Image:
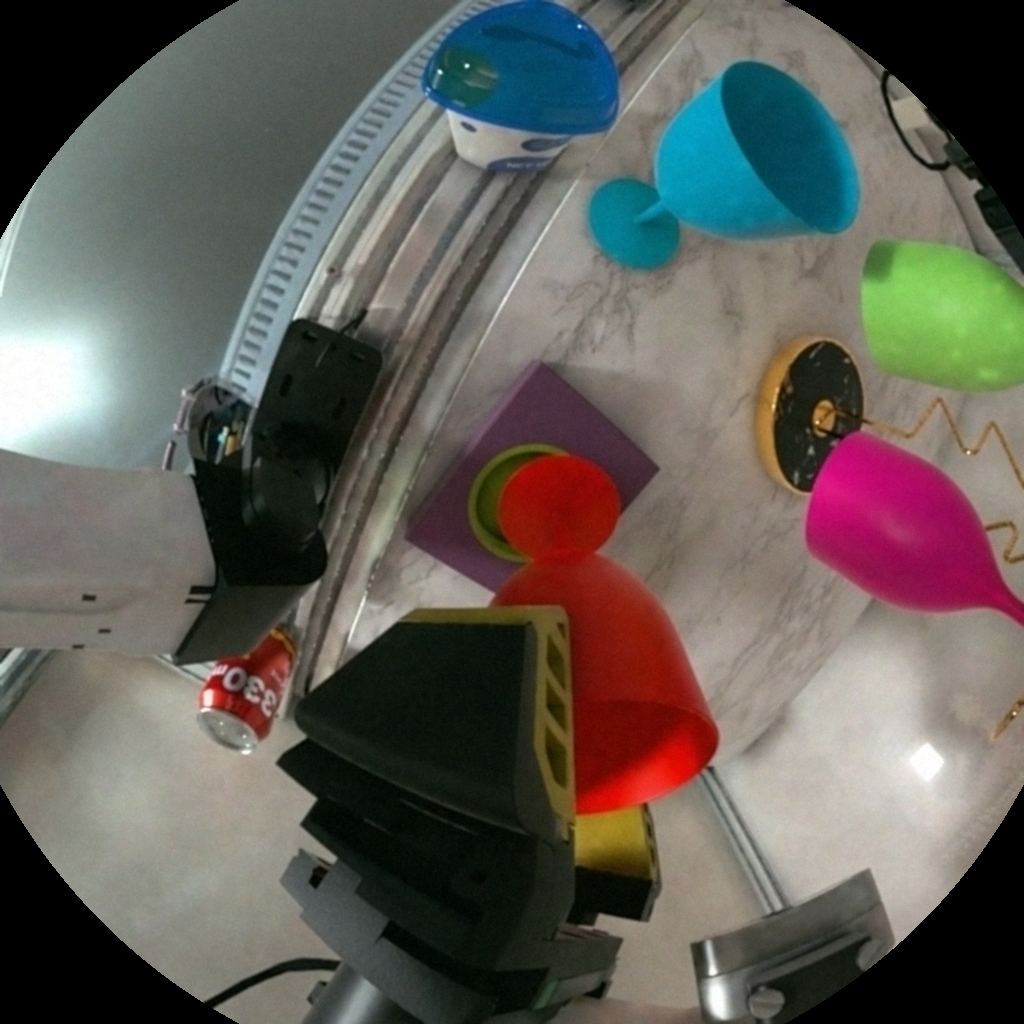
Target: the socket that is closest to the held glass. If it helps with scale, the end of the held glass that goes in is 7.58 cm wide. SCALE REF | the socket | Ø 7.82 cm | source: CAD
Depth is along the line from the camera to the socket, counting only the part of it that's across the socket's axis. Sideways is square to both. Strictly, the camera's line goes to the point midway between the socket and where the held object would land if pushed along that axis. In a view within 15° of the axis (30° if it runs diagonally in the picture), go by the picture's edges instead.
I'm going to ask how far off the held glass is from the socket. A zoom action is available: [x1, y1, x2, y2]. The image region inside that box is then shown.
[370, 360, 860, 850]
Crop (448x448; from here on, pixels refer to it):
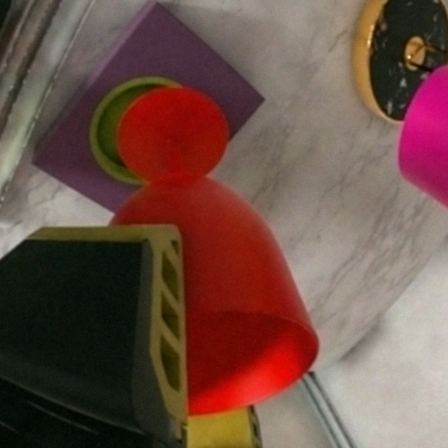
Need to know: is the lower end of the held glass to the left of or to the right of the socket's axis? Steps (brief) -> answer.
Leading end at (173, 139), socket at (148, 134)
Gap along the axis ≈ 27.4 mm
Pushed straight in, it lands at (163, 125)
Its miss has a component of 17.8 px to the right
Scale that way ≈ 1.34 px/mm
Offset = 17.8 / 1.34 = 13.3 mm
Answer: right
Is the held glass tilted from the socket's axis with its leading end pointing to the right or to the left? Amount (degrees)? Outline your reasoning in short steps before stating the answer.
Leading end at (173, 139)
50 mm back along its center line: (177, 181)
If it were straight, that would be at (195, 174)
The difference has a component of 18.8 px to the left
At about 1.79 px/mm, that's 18.8 / 1.79 = 10.5 mm
Its tail end leans asin(10.5 / 50) = 12° that way, so its leading end points to the right
Answer: right, 12 degrees
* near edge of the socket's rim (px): (122, 90)
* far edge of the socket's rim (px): (171, 172)
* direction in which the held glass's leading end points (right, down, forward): [0.05, -0.47, 0.88]
